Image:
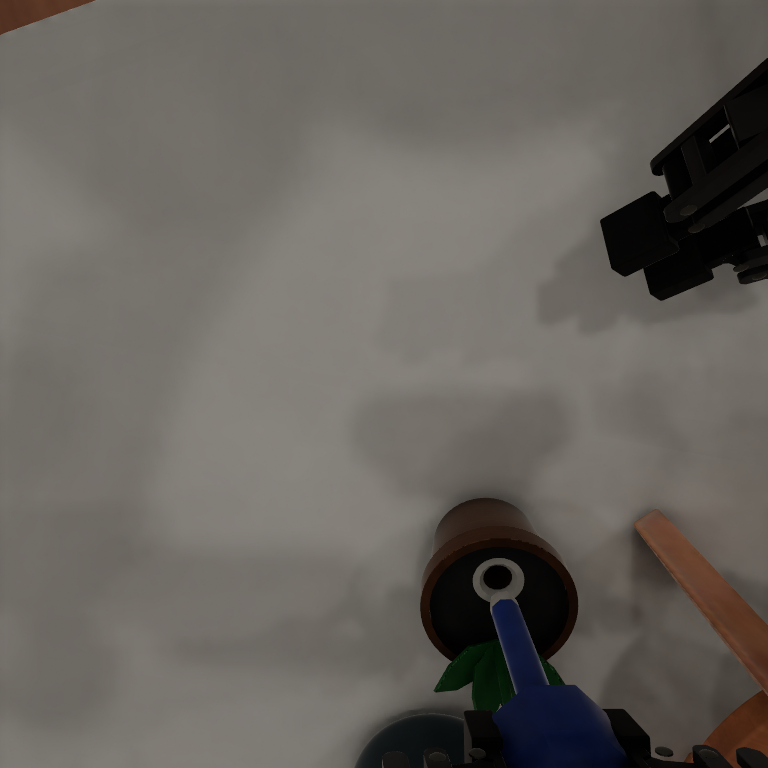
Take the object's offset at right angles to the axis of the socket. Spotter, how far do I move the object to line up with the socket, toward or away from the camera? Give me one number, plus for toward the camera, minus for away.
-7.3 mm
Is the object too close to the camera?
Yes.
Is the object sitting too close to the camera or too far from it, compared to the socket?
Too close
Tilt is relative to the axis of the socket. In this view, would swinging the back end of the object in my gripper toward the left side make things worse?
No
